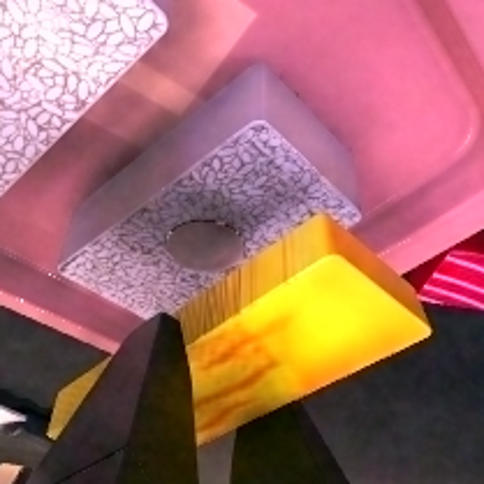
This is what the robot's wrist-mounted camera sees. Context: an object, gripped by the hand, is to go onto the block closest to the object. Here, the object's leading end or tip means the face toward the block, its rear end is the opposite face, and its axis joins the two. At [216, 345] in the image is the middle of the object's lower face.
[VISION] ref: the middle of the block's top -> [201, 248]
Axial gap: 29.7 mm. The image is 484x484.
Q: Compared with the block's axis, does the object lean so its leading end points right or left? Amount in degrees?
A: 0.7° right

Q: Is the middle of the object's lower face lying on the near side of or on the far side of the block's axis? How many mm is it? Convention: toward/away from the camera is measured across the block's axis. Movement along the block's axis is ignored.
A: 5.7 mm to the near side

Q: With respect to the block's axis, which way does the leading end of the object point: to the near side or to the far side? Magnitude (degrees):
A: 4.6° to the far side

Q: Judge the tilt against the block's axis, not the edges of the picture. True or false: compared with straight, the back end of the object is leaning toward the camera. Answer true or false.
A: true

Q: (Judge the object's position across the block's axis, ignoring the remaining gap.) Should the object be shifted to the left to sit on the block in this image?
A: Yes

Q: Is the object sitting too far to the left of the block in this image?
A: No

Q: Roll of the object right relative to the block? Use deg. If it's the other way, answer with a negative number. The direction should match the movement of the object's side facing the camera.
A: -3.0

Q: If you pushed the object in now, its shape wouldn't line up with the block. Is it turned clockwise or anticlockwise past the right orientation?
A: It's turned anticlockwise past it.
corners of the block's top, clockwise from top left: [49, 272], [260, 116], [370, 221], [164, 332]
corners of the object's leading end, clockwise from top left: [55, 391], [323, 205], [418, 288], [150, 431]
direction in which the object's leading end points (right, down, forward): [0.00, -0.73, 0.68]
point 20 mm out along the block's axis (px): [195, 319]
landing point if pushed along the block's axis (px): [222, 233]
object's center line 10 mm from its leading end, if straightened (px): [213, 392]
